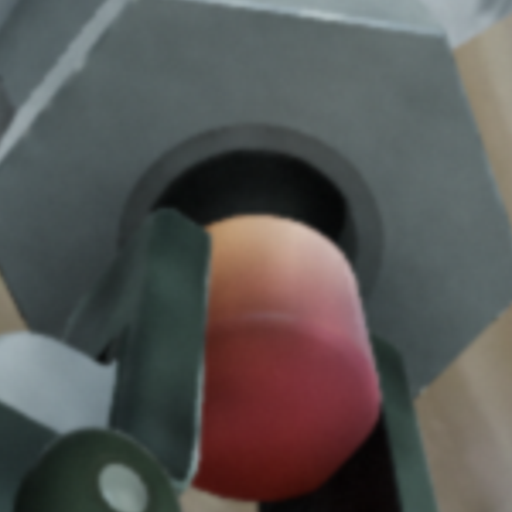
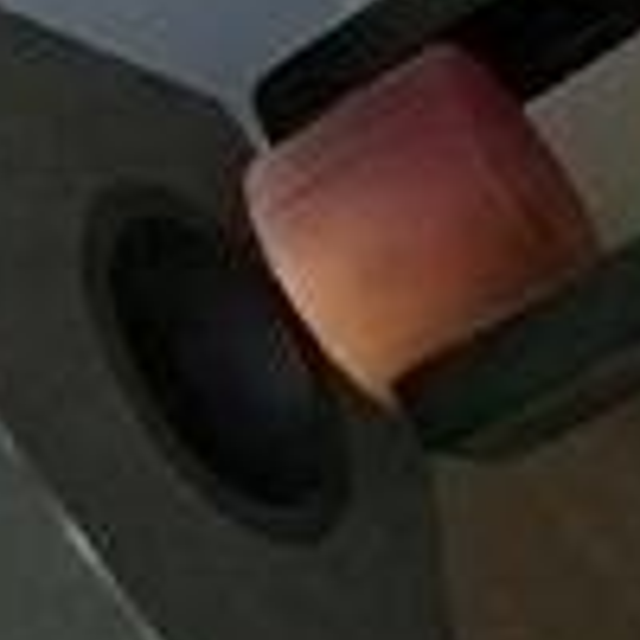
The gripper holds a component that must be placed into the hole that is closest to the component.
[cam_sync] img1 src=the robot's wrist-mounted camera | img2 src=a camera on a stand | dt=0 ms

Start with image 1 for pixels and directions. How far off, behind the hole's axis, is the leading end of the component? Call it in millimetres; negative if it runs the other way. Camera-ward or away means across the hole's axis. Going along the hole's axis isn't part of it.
1
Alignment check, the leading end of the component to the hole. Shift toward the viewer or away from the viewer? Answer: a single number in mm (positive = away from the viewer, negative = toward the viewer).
-1
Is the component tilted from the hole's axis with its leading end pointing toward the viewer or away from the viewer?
toward
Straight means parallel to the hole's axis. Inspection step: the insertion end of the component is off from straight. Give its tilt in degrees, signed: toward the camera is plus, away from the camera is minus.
4.6°
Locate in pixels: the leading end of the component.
[254, 302]
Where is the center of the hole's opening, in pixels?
[250, 247]
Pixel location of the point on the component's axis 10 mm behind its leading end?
[257, 358]
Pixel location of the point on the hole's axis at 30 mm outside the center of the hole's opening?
[259, 390]
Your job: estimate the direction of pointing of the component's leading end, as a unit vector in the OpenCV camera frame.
[0.01, -0.35, 0.93]
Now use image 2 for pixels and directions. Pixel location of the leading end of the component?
[338, 285]
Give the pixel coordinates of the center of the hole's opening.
[224, 358]
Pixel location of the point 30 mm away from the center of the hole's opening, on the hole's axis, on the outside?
[513, 181]
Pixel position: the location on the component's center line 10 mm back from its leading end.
[436, 221]
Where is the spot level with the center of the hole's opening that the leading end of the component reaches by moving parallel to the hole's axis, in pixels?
[226, 354]
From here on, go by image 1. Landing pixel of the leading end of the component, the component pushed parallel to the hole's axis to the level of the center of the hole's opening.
[250, 252]
